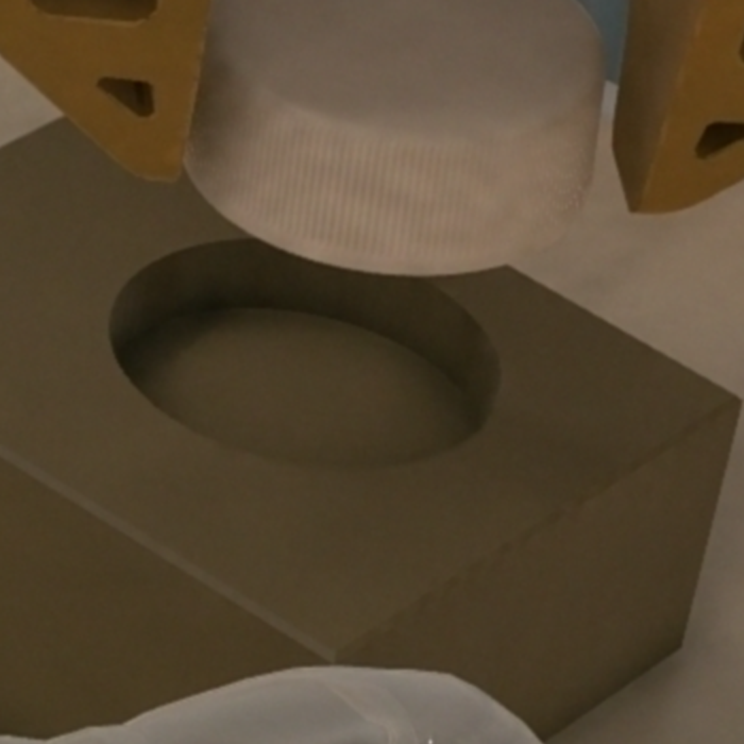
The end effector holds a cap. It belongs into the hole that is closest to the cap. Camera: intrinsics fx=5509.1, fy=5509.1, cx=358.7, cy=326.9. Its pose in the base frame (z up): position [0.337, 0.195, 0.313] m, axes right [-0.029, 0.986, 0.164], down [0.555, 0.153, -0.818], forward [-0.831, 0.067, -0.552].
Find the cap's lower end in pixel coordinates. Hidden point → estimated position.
(386, 161)

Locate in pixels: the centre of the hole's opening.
(305, 350)

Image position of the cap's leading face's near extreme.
(365, 272)

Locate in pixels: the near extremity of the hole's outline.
(283, 462)

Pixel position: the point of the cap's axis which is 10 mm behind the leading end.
(399, 63)

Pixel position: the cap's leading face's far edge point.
(406, 57)

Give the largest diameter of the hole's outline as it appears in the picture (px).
398 px

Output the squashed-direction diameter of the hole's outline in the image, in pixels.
221 px

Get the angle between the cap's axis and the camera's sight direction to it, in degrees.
58 deg

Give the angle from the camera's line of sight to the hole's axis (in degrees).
56 deg

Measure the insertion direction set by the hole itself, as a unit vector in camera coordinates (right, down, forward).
[-0.16, 0.82, 0.55]

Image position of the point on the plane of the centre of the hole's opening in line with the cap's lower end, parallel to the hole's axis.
(328, 452)

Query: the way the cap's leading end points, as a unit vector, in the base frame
[0.00, 0.06, -1.00]

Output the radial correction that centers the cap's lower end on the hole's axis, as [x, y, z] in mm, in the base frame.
[-15.8, -2.6, 0.0]

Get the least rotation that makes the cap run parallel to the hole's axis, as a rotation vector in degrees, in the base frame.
[-3, 0, 0]

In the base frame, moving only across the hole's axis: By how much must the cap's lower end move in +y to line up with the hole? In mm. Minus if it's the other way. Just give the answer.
-2.6

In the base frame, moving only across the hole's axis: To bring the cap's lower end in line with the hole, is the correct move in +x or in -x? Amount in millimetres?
-x, 15.8 mm

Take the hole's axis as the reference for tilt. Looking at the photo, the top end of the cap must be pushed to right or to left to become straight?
right

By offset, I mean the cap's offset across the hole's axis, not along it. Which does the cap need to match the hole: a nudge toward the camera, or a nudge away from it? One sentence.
It needs a nudge away from the camera.

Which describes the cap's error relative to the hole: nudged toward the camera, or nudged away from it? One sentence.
It's nudged toward the camera.
